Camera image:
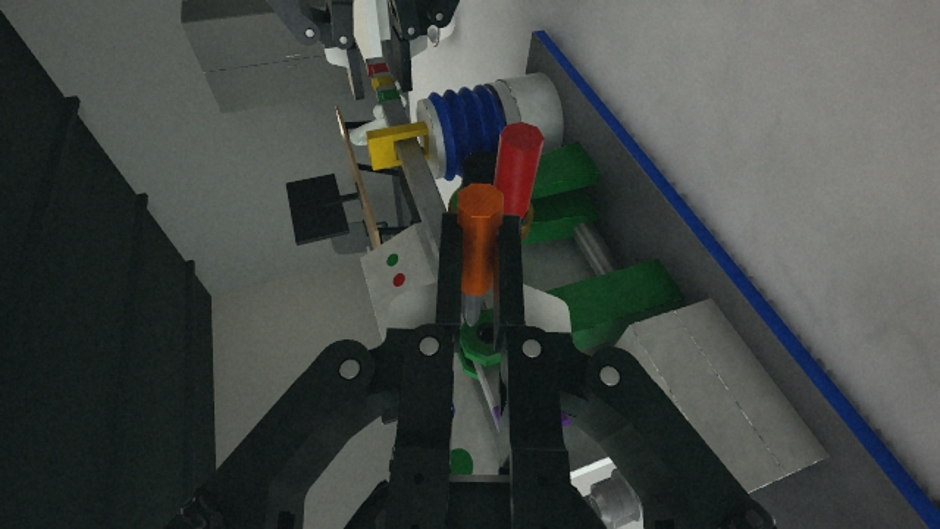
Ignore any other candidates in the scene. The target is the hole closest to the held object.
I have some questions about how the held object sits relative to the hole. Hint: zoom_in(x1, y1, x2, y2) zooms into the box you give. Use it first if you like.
zoom_in(380, 260, 530, 410)
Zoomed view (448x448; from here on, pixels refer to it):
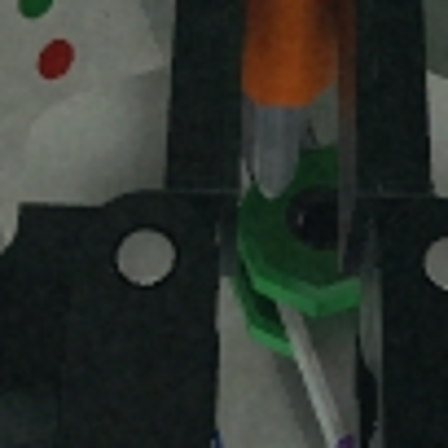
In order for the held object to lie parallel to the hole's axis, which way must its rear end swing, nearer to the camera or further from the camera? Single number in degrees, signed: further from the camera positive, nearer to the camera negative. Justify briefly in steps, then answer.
If it were straight, the held object would be seen about 28° from end-on
It's seen about 28° from end-on
Its rear end leans 28 - 28 = 0°
Final answer: 0
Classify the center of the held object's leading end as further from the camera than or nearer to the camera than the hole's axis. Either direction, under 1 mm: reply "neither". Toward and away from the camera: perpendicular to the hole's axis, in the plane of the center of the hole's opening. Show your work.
Leading end at (272, 189), hole at (321, 217)
Gap along the axis ≈ 12.4 mm
Pushed straight in, it lands at (267, 229)
Its miss has a component of 20.0 px nearer to the camera
Scale that way ≈ 6.16 px/mm
Offset = 20.0 / 6.16 = 3.2 mm
Final answer: Nearer
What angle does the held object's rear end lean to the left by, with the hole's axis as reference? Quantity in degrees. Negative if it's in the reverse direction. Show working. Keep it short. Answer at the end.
Leading end at (272, 189)
30 mm back along its center line: (281, 73)
If it were straight, that would be at (286, 74)
The difference has a component of 5.6 px to the left
At about 8.25 px/mm, that's 5.6 / 8.25 = 0.7 mm
Its rear end leans asin(0.7 / 30) = 1° that way, so its leading end points to the right
Final answer: 1
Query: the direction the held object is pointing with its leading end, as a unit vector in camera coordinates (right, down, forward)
[-0.03, 0.57, 0.82]
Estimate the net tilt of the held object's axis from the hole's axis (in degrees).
1
